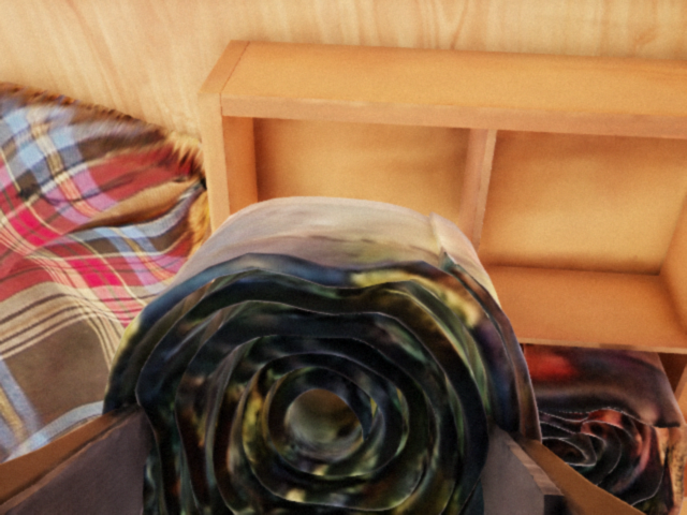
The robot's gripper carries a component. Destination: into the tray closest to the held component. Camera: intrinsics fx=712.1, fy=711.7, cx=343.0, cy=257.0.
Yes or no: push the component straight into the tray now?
No. Swing the component's rear end 19° further from the camera, pivoting on its leading end. Then guide it straight in.

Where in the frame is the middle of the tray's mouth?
[350, 234]

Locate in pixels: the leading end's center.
[338, 338]

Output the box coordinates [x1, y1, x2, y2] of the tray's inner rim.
[221, 114, 489, 334]

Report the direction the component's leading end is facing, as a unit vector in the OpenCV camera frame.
[0.05, -0.28, 0.96]

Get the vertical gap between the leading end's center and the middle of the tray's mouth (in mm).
52.2

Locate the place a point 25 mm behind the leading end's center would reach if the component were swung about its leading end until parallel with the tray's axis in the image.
[329, 406]

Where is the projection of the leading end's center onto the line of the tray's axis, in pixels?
[337, 338]

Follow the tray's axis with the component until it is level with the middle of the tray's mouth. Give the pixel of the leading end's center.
[352, 233]

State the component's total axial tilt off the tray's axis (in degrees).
19
